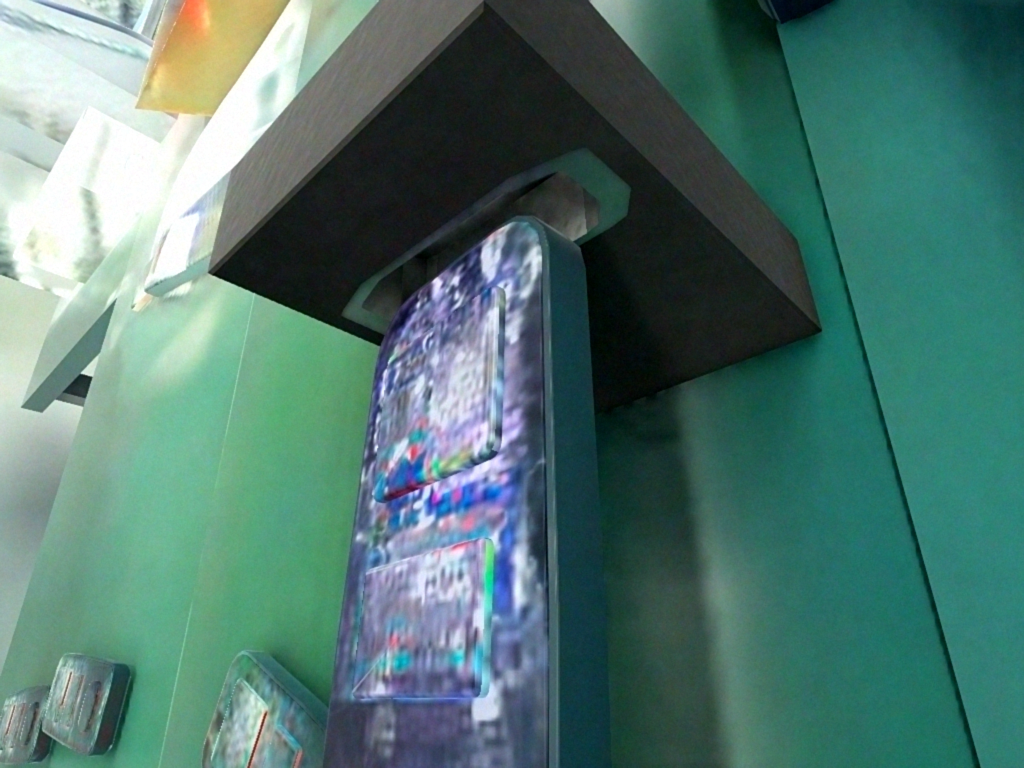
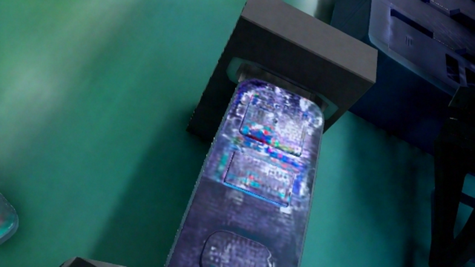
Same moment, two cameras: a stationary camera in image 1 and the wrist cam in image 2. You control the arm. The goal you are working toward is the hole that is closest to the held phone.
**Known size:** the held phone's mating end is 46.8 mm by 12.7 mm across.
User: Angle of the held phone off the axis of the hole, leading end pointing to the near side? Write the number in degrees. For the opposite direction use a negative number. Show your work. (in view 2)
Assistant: Leading end at (282, 94)
50 mm back along its center line: (260, 170)
If it were straight, that would be at (260, 173)
The difference has a component of 2.4 px to the near side
At about 1.25 px/mm, that's 2.4 / 1.25 = 1.9 mm
Its rear end leans asin(1.9 / 50) = 2° that way, so its leading end points to the far side
Final answer: -2
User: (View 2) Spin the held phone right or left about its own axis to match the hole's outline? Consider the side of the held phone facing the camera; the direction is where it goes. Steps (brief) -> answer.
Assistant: Across its leading end, its midline runs from (251, 81) to (313, 106)
Matched to the hole, that would run from (252, 79) to (311, 108)
So it's rolled about 6° left
Final answer: Right
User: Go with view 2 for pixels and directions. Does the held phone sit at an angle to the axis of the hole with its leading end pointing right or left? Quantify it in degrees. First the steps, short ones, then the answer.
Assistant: Leading end at (282, 94)
50 mm back along its center line: (260, 170)
If it were straight, that would be at (260, 173)
The difference has a component of 1.2 px left
At about 2.3 px/mm, that's 1.2 / 2.3 = 0.5 mm
Its rear end leans asin(0.5 / 50) = 1° that way, so its leading end points right
Final answer: Right, 1°
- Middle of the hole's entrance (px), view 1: (470, 262)
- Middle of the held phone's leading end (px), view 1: (471, 271)
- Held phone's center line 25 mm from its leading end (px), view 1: (464, 403)
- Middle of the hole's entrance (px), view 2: (281, 90)
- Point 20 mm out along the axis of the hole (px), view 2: (273, 118)
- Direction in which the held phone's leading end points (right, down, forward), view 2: [0.26, -0.73, 0.63]
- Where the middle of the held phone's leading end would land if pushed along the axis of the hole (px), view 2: (283, 90)
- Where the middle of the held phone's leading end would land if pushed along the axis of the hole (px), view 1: (472, 259)
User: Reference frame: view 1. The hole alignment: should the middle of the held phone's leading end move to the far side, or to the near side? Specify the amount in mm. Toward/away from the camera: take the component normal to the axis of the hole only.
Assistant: Far side, 0.9 mm
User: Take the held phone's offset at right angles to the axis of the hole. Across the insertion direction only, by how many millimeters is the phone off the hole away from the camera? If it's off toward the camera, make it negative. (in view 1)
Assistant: -0.9 mm
